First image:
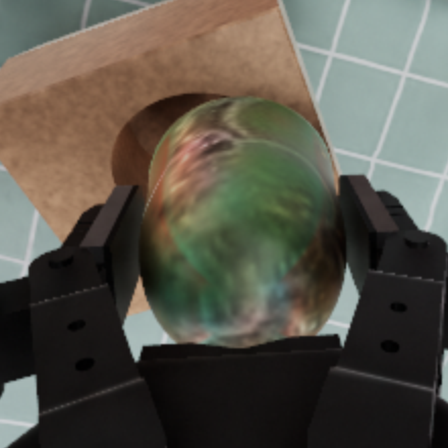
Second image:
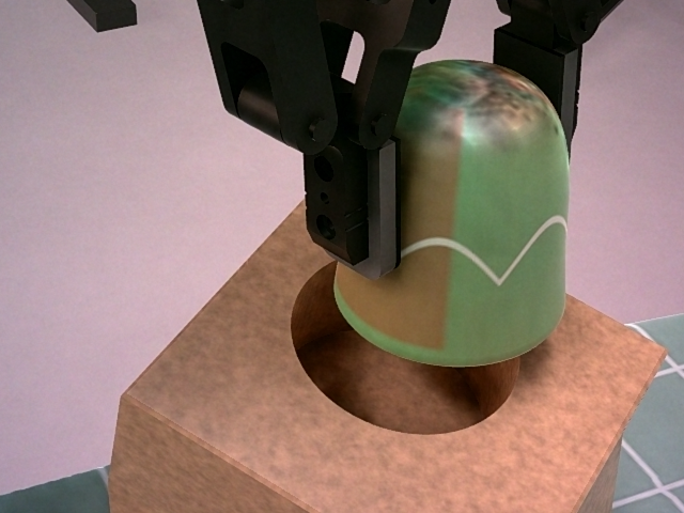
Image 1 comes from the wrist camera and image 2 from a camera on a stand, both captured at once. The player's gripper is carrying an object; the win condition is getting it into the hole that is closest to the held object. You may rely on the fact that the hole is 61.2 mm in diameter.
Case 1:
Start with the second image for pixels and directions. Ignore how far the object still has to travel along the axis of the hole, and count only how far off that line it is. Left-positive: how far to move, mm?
6.4 mm

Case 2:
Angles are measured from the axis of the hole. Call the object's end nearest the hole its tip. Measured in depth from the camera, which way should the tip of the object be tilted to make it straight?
Away from the camera

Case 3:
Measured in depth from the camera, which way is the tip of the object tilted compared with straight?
Toward the camera

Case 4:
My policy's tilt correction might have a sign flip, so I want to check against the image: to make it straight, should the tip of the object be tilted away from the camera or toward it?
The tip should be tilted away from the camera.

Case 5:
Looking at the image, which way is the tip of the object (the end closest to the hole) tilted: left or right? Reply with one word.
right

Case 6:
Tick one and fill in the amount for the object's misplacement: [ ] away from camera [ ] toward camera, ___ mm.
Away from camera, 12.0 mm

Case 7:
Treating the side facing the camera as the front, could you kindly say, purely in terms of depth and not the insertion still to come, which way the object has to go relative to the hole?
Toward the front

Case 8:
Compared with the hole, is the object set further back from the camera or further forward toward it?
Further back
